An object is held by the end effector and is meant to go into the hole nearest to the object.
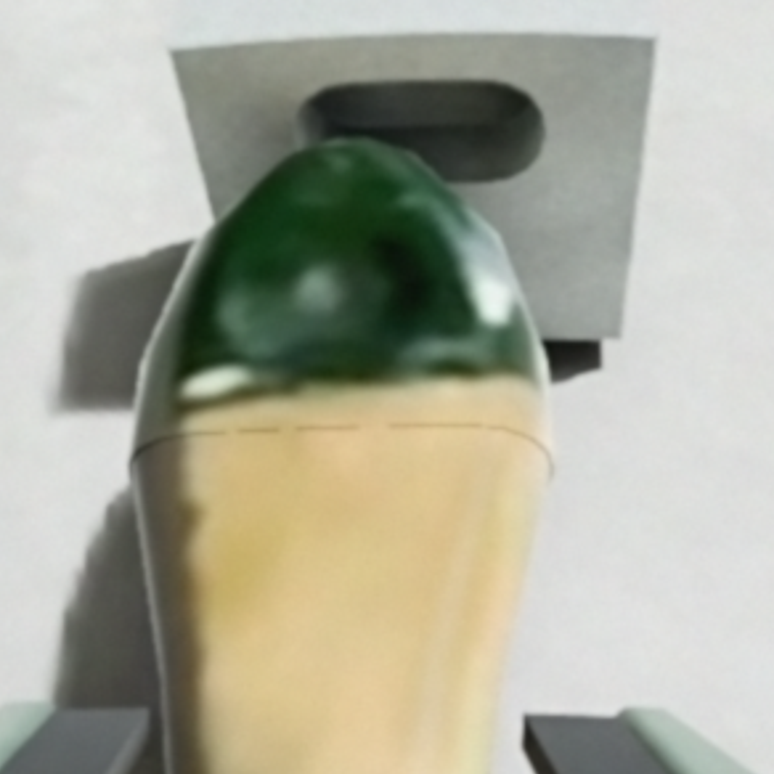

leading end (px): [351, 148]
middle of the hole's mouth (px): [419, 133]
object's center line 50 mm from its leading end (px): [335, 557]
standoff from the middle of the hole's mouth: 1.2 mm
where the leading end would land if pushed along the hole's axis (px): [351, 141]
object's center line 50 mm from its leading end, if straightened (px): [329, 541]
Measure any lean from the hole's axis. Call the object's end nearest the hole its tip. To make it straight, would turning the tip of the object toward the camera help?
No
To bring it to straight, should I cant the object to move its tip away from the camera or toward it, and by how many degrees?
Tip away from the camera, 3°
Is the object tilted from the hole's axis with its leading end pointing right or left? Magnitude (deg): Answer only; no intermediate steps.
left, 1°
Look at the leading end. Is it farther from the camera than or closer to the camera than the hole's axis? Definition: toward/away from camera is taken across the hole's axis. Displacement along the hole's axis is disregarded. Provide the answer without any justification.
farther
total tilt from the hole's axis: 3°
